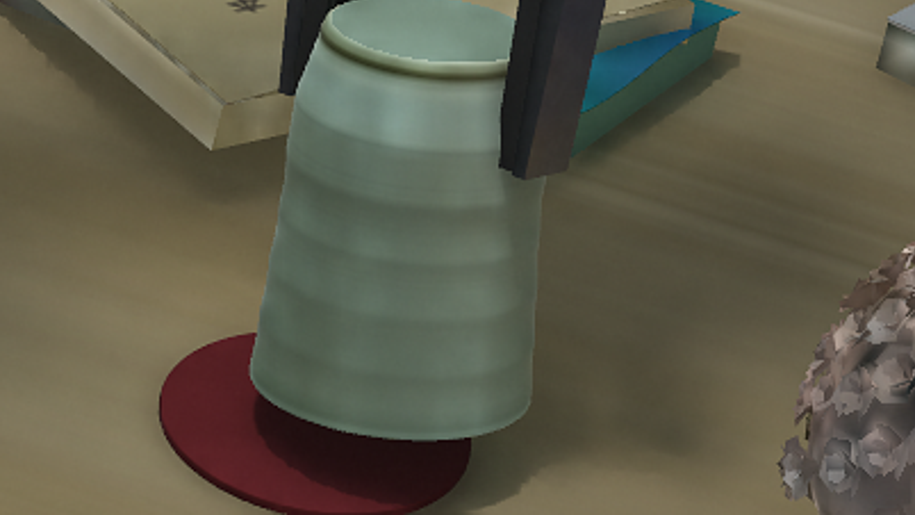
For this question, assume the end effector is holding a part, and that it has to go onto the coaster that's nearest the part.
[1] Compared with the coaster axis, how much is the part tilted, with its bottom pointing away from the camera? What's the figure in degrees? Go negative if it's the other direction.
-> -10.9
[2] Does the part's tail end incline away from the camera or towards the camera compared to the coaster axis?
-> Away
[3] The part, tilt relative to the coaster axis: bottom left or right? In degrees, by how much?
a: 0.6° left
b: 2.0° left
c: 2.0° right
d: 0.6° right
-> c
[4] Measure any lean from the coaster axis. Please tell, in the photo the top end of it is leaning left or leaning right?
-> left
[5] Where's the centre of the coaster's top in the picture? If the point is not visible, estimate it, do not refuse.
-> [315, 419]
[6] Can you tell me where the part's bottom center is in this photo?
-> [389, 387]
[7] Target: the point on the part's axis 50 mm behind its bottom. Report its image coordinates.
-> [411, 226]
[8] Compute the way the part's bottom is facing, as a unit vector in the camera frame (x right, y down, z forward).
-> [-0.11, 0.94, 0.32]
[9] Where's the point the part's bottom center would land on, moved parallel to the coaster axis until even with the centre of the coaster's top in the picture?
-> [382, 427]
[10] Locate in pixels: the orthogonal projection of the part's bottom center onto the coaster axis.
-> [322, 378]
